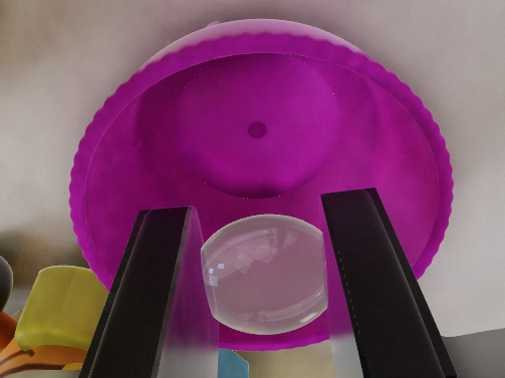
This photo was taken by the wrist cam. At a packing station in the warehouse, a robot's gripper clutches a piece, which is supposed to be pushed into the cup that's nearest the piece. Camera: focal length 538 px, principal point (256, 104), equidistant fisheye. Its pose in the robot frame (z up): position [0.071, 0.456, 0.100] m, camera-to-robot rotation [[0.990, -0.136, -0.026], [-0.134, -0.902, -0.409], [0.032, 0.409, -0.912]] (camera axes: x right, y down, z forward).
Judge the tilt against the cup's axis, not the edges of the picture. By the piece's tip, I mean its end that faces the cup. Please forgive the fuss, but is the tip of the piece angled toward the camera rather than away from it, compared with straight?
No

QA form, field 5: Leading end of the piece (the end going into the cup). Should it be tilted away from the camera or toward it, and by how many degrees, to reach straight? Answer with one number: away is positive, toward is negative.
-4°

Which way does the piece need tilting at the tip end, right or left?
Left

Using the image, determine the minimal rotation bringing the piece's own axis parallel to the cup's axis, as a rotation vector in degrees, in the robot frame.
[4, 1, 0]

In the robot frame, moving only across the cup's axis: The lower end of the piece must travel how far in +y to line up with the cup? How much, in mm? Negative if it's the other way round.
0.4

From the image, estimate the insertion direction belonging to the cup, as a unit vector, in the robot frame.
[0.00, 0.00, -1.00]

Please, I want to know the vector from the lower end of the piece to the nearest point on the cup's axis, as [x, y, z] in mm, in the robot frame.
[0.0, 0.4, 0.0]

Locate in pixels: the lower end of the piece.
(267, 265)

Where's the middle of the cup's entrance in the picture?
(263, 227)

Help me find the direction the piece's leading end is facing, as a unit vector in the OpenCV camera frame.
[0.00, -0.35, 0.94]

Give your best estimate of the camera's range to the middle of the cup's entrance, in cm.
8.1 cm

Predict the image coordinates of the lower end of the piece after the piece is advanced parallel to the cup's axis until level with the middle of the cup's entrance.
(264, 229)

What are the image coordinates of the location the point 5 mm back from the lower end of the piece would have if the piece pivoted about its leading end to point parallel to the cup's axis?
(269, 290)
